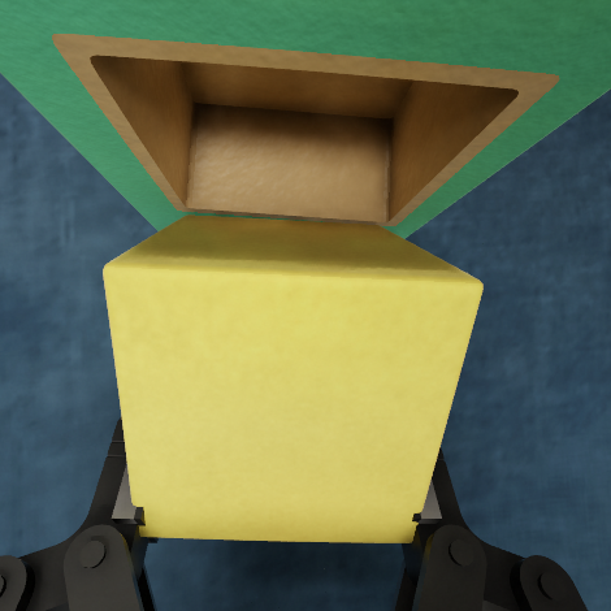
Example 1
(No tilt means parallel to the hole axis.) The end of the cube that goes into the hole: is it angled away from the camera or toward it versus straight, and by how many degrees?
Toward the camera, 24.9°
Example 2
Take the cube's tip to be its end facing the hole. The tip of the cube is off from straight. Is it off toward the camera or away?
toward
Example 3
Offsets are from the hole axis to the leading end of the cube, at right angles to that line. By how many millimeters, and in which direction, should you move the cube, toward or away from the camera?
4.8 mm toward the camera
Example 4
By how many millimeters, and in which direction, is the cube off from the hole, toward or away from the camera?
4.8 mm away from the camera
